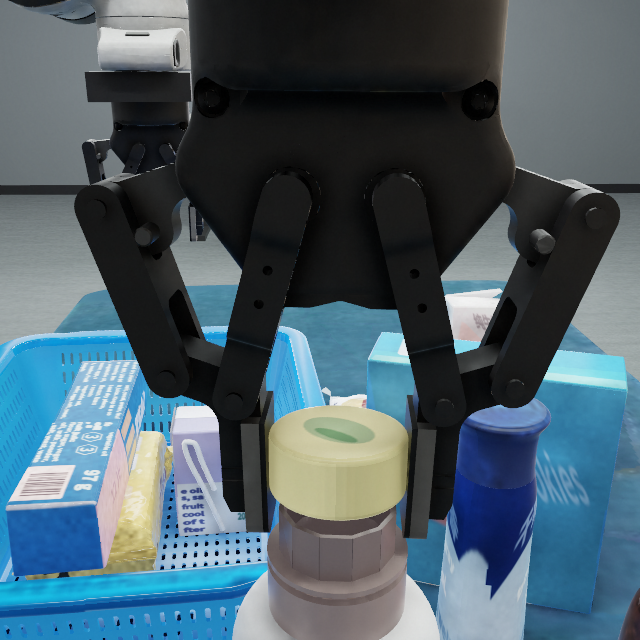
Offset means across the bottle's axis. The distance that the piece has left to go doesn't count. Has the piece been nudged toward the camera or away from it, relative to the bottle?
Away from it
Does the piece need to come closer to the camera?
Yes.
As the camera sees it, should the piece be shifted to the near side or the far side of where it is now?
the near side
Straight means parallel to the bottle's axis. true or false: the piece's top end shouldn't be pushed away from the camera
true
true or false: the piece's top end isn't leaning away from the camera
false
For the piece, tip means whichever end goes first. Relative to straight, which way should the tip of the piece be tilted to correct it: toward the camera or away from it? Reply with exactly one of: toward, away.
away
